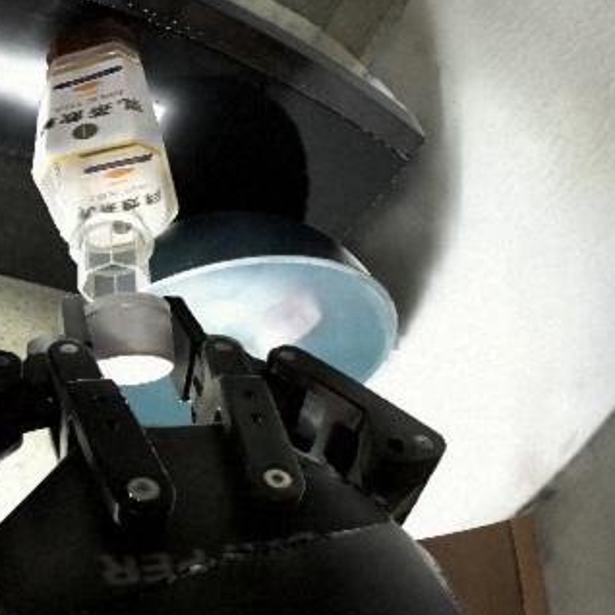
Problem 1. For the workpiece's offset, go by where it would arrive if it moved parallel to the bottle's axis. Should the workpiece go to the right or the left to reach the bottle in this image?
The left

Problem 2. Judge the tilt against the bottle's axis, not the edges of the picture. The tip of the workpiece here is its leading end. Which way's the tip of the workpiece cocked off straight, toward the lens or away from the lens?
Toward

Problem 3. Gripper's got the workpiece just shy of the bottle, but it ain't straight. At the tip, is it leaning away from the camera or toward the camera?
Toward

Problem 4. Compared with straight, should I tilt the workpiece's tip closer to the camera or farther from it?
Farther from the camera.
